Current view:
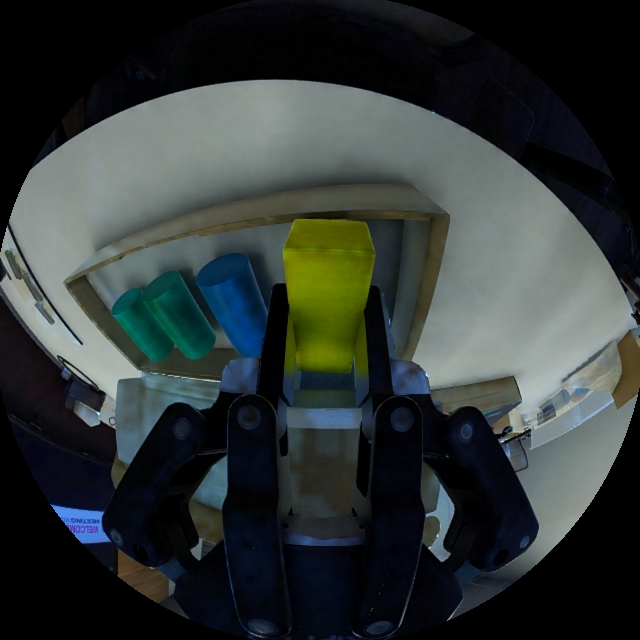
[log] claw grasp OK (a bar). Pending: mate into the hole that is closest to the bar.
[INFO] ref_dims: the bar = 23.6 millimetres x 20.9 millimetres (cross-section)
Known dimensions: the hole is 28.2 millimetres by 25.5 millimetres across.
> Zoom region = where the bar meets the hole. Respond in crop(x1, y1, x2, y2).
crop(210, 150, 460, 400)
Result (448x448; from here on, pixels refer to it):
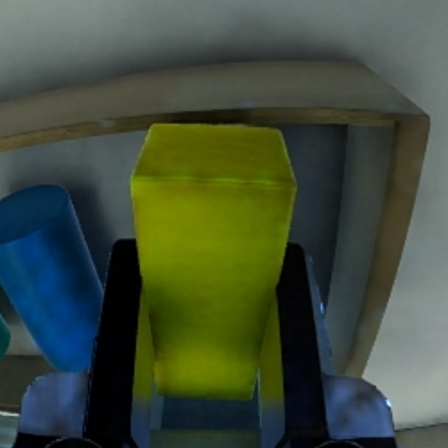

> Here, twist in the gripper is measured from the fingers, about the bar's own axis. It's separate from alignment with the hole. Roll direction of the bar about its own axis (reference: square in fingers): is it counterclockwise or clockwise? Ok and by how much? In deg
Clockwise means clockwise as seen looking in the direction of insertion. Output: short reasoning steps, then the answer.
Across its leading end, its midline runs from x=160, y=363 to x=250, y=367
Square in the fingers, that would run from x=160, y=364 to x=250, y=366
So it's rolled about 2° clockwise
=> clockwise, 2°

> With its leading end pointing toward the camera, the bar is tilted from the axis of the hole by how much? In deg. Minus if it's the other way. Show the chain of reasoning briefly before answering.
If it were straight, the bar would be seen about 35° from end-on
It's seen about 34° from end-on
Its tail end leans 35 - 34 = 1° toward the camera, so its leading end points away from the camera
=> -1

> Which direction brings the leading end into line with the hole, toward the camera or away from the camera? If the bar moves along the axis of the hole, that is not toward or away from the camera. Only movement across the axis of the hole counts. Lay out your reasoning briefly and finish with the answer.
Leading end at x=205, y=365, hole at x=205, y=385
Gap along the axis ≈ 1.5 mm
Pushed straight in, it lands at x=206, y=368
Its miss has a component of 16.4 px away from the camera
Scale that way ≈ 3.2 px/mm
Offset = 16.4 / 3.2 = 5.1 mm
=> toward

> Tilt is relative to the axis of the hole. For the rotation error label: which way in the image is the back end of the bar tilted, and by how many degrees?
Right, 6°

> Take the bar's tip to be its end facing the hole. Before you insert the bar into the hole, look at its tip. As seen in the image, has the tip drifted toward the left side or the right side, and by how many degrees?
The left side, 6 degrees

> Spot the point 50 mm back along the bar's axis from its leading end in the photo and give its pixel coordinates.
x=213, y=200

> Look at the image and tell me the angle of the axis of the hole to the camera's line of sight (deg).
32°

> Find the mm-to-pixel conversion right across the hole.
3.9
